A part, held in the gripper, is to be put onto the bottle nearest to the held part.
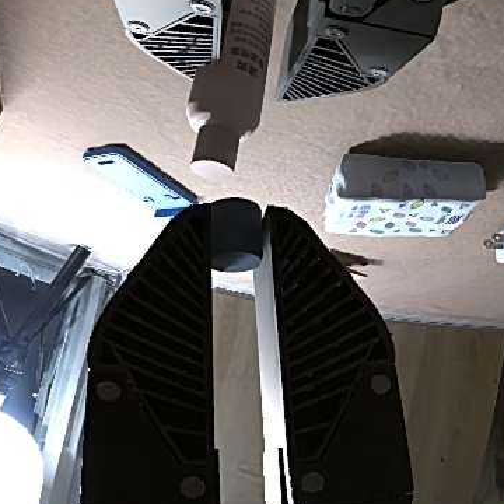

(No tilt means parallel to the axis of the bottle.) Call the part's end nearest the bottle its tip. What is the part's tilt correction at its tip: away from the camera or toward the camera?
The tip needs 8.9° toward the camera.
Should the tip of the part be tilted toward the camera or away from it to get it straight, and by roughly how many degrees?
Toward the camera, 8.9°
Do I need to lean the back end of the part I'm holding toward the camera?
No.
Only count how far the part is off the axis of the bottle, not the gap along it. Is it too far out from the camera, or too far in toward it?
Too far out from the camera, 4.8 mm.
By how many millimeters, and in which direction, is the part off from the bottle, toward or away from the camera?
4.8 mm away from the camera
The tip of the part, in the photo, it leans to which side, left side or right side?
left
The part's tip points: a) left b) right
a
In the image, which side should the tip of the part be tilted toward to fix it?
Right
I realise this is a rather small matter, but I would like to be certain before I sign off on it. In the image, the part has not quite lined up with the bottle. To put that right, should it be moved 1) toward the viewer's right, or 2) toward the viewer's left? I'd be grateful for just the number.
2
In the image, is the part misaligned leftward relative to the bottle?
No
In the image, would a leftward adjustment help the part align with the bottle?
Yes
